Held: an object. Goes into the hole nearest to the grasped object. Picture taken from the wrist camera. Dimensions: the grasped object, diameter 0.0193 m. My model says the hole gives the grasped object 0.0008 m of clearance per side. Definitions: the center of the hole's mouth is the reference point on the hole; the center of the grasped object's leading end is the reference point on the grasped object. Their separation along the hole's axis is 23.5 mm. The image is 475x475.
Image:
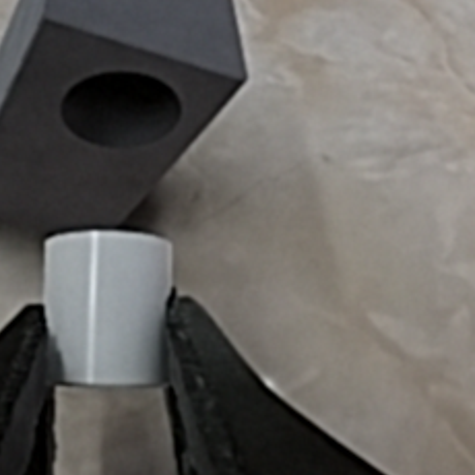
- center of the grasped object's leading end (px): (108, 246)
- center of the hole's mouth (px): (121, 112)
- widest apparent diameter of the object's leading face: 125 px
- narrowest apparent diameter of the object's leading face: 26 px
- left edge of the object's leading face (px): (46, 244)
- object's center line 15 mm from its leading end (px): (106, 341)
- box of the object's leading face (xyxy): [46, 231, 170, 258]
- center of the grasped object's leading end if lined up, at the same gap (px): (121, 233)
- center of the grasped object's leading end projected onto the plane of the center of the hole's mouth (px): (110, 127)

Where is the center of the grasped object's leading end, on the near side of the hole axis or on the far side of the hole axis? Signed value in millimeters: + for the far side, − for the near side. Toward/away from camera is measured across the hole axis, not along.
+4.1

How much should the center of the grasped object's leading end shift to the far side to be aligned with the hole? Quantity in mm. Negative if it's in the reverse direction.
-4.1

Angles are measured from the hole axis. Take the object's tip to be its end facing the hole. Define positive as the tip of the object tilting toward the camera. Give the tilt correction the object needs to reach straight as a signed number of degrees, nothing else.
-15

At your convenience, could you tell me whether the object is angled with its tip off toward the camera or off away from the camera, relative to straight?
Toward

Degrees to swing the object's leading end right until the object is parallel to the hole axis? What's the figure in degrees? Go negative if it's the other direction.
0
